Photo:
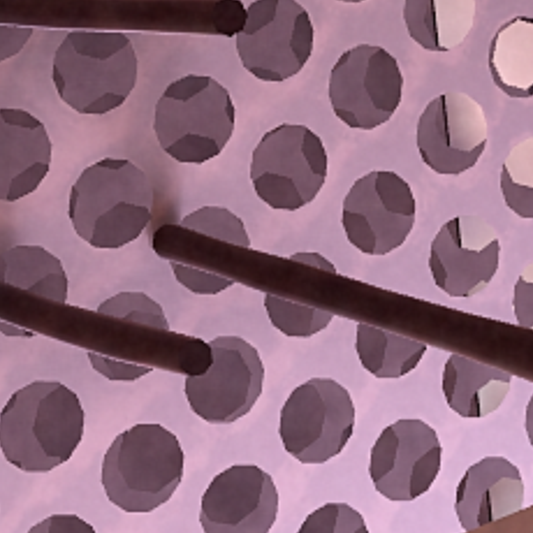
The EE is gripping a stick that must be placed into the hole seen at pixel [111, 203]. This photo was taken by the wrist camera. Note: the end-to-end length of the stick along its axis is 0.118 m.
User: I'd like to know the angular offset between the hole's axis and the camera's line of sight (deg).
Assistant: 25
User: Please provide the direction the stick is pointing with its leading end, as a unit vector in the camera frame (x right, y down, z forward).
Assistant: [-0.39, 0.01, 0.92]
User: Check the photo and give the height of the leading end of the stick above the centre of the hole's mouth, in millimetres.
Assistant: 0.3
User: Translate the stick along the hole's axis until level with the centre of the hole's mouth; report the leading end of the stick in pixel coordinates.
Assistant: (167, 241)
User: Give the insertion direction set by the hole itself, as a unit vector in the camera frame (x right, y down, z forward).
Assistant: [-0.50, -0.02, 0.87]
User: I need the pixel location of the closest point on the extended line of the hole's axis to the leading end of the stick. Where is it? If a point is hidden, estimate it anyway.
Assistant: (112, 204)
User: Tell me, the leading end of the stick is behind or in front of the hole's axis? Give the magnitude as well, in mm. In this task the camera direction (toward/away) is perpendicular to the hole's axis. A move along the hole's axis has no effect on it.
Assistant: 6.4 mm behind
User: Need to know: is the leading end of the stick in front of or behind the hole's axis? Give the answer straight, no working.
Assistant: Behind
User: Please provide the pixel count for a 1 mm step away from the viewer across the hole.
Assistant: 10.3
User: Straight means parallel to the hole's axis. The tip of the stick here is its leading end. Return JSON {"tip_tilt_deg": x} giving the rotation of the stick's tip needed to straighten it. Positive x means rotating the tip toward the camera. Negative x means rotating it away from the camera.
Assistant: {"tip_tilt_deg": 7}
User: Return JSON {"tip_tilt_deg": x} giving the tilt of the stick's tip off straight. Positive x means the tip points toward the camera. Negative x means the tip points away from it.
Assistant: {"tip_tilt_deg": -7}
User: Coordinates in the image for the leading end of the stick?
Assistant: (169, 241)
